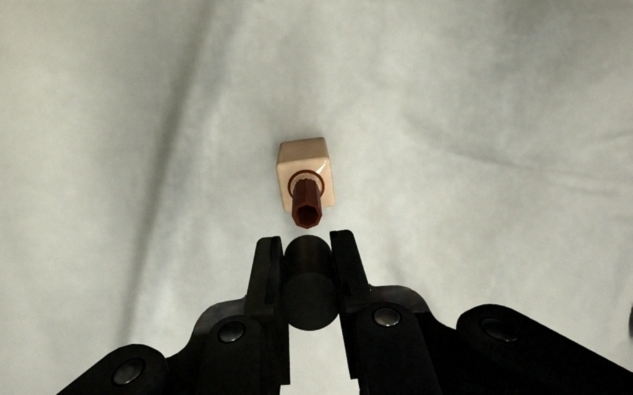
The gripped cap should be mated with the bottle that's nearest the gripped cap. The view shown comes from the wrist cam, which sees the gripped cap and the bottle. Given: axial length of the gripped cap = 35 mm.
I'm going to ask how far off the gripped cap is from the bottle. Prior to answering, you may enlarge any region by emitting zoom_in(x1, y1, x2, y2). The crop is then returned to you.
zoom_in(220, 180, 430, 390)
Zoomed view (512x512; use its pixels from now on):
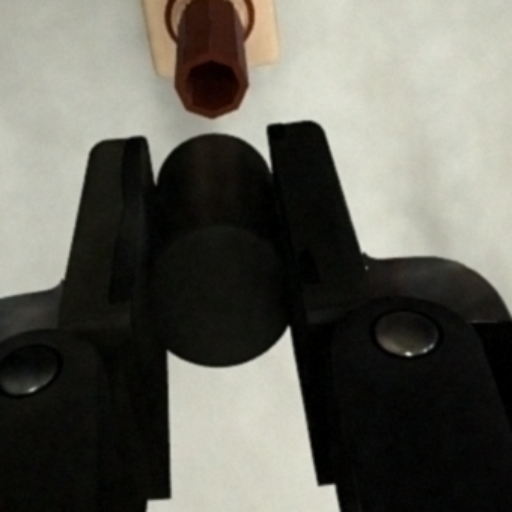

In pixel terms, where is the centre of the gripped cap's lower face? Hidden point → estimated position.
x=214, y=189

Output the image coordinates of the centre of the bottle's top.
x=211, y=86

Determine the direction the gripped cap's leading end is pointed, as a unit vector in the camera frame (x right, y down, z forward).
[-0.03, -0.18, 0.98]

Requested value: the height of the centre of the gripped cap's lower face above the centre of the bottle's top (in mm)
29

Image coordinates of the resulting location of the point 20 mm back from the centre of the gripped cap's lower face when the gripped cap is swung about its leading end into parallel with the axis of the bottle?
x=217, y=275

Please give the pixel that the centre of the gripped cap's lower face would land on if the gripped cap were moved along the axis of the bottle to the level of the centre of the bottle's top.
x=212, y=98

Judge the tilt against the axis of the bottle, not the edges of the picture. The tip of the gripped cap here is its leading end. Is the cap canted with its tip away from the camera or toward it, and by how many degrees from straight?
Tip away from the camera, 13°

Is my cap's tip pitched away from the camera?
Yes.

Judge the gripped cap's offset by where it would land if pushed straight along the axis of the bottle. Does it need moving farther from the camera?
No.

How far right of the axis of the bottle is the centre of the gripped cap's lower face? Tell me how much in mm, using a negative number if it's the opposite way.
0

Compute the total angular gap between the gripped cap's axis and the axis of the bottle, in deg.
13
